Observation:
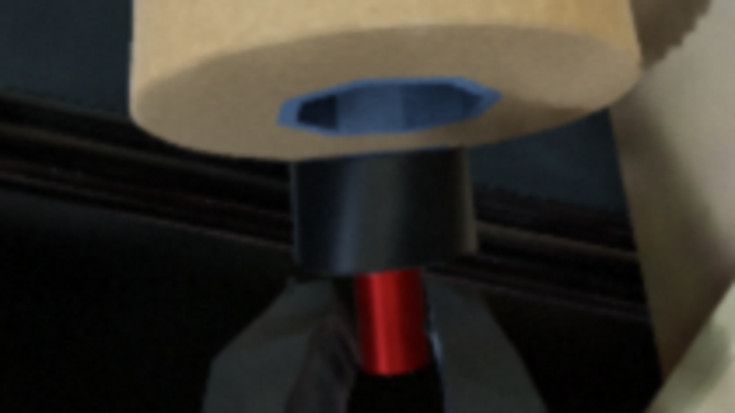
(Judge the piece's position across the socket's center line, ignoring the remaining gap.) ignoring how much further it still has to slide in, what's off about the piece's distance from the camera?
it's too close
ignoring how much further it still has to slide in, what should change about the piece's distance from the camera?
make it farther
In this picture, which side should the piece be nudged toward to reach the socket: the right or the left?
It should be nudged toward the right.
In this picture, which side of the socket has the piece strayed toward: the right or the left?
It has strayed toward the left.
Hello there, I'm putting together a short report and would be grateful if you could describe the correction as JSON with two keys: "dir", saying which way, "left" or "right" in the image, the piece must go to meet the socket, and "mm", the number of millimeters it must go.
{"dir": "right", "mm": 2}
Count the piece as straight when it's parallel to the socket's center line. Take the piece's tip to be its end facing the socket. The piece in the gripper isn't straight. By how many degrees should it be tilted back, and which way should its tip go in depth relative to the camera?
12°, tip away from the camera
